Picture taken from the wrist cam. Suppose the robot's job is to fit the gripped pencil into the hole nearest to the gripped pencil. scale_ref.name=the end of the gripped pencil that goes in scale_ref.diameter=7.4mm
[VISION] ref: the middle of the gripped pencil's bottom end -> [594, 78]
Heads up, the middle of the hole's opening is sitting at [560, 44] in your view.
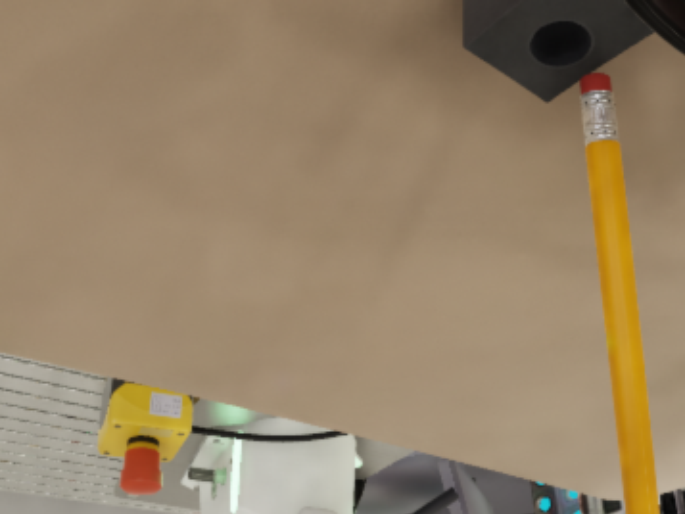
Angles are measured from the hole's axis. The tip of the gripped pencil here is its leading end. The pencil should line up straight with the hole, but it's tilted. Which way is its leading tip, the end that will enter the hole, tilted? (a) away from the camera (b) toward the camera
b
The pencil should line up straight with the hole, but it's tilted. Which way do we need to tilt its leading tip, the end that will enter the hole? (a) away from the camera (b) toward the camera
a
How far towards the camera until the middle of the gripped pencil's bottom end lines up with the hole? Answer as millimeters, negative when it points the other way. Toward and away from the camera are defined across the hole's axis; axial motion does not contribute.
9
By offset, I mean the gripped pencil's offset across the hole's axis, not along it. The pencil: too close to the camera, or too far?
Too far
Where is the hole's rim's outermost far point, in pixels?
[565, 65]
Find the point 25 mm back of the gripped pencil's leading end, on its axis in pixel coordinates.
[606, 180]
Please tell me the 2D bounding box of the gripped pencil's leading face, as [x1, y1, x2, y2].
[579, 71, 610, 84]
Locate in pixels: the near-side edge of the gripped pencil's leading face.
[593, 72]
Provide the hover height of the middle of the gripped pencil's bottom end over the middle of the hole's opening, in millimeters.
3
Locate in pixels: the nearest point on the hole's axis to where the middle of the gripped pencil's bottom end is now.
[562, 52]
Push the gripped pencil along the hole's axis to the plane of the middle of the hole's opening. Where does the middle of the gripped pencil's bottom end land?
[593, 69]
